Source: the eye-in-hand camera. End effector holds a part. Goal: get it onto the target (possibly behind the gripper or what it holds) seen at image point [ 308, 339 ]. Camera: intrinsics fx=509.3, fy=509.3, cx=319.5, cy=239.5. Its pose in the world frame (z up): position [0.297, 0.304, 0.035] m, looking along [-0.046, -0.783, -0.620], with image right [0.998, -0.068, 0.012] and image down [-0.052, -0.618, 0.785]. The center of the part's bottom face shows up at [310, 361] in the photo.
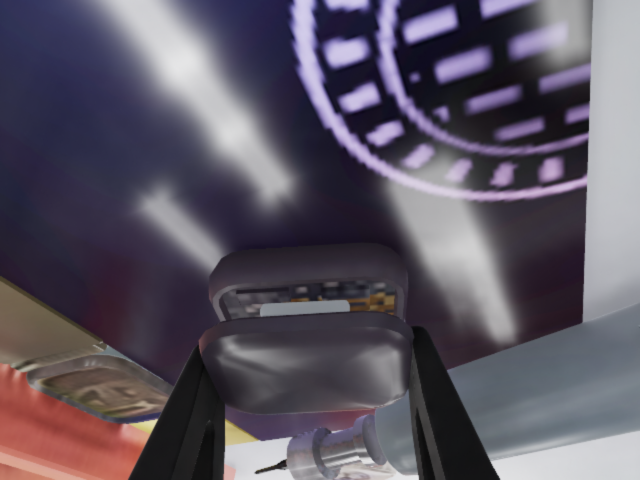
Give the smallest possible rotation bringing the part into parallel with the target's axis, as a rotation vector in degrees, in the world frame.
[5, -1, 0]

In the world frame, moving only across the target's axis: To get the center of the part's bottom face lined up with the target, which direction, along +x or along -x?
-x

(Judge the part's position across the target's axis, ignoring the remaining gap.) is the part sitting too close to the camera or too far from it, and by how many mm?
too close to the camera, 9 mm

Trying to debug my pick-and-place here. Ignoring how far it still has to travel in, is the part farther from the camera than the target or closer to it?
Closer

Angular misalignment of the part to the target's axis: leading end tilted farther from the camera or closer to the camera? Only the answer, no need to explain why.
farther

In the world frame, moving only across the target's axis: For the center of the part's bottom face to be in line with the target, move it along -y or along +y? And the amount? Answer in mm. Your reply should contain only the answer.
9 mm -y
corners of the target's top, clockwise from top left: [258, 315], [350, 311], [352, 359], [273, 362]
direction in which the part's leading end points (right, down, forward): [-0.02, -0.72, 0.69]
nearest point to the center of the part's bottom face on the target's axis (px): [308, 378]
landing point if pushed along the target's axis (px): [310, 320]
